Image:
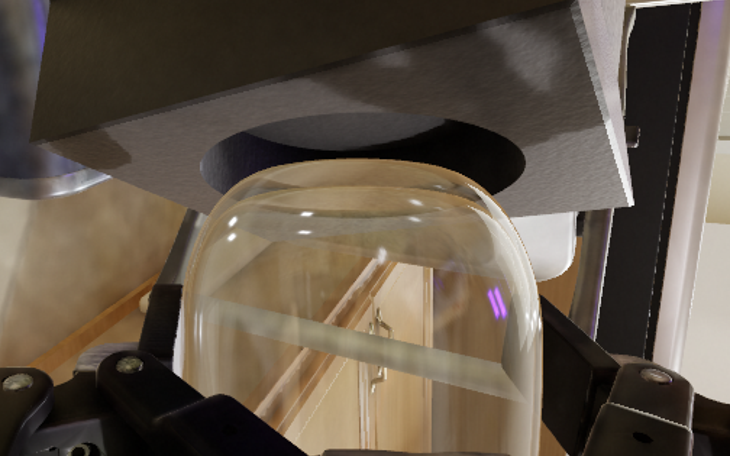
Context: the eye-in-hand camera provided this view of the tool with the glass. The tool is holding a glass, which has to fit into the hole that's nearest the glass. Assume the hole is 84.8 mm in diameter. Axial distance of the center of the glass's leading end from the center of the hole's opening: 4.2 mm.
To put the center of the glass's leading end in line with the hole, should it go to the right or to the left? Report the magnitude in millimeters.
right, 1 mm
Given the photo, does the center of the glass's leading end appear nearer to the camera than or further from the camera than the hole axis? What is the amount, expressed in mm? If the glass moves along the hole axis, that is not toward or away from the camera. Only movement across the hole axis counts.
nearer, 13 mm
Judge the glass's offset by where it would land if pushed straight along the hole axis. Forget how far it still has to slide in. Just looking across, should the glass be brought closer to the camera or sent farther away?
farther away
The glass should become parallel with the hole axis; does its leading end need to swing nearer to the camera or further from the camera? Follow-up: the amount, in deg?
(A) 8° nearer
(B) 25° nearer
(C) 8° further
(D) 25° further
C
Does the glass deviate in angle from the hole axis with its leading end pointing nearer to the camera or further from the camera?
nearer
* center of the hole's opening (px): (355,177)
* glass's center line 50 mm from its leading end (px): (352,380)
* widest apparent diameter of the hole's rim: 324 px
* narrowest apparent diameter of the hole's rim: 105 px
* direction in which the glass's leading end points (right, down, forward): [0.03, -0.99, 0.14]
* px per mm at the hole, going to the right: 3.7
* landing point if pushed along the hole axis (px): (352,160)
